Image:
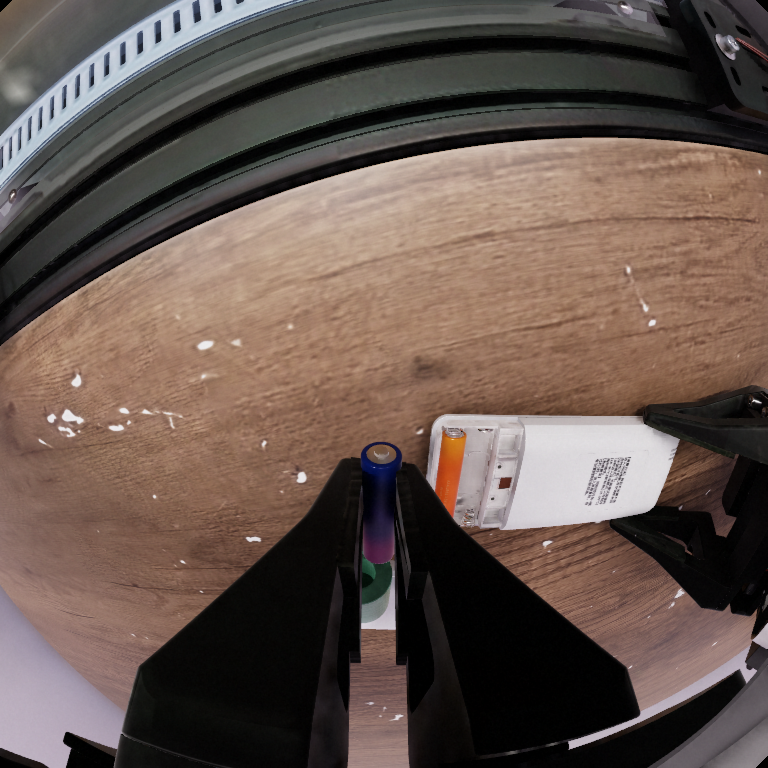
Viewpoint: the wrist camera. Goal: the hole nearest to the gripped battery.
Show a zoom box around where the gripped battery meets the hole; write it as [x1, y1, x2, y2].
[270, 440, 450, 620]
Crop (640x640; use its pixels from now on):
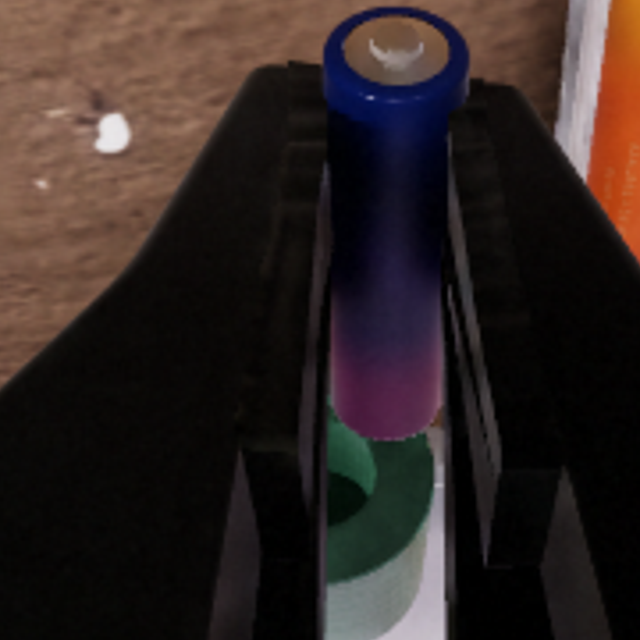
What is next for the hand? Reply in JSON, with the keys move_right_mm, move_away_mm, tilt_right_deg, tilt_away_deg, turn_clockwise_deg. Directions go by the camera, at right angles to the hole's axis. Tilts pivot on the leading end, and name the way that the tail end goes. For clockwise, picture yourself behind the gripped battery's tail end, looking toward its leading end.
{"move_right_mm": -7.0, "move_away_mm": -3.7, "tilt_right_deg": -1, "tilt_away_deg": -12, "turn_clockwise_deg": 0}
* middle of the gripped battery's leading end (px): [385, 398]
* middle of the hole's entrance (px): [314, 472]
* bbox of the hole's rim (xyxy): [254, 418, 375, 528]
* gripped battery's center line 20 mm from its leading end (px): [389, 264]
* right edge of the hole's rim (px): [375, 470]
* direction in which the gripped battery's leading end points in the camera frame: [-0.03, 0.86, 0.51]
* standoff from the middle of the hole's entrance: 10 mm
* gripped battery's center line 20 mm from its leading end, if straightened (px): [388, 308]
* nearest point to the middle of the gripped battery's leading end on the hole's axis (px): [310, 438]
